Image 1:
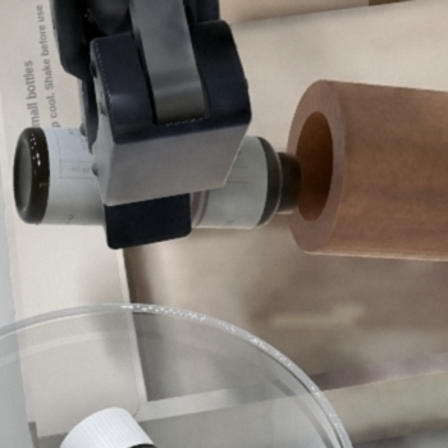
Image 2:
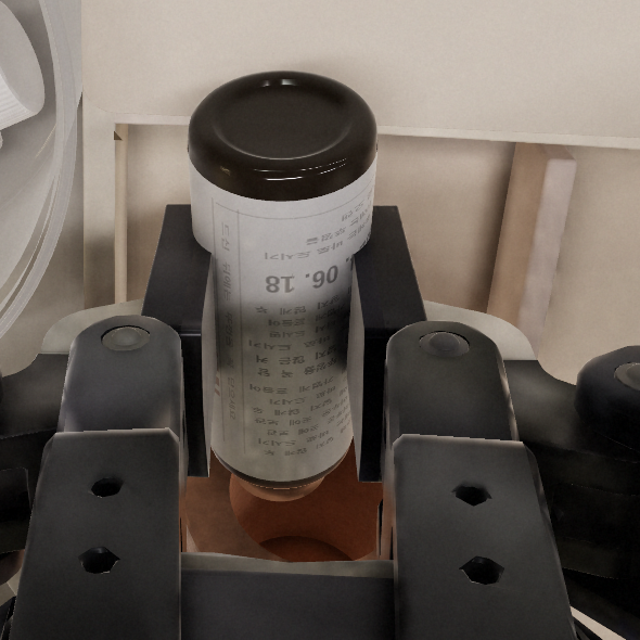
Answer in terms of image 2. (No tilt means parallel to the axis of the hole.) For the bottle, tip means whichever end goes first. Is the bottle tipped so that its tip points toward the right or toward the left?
Its tip points toward the right.

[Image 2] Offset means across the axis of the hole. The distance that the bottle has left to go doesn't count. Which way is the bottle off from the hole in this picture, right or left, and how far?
Left, 6.5 mm
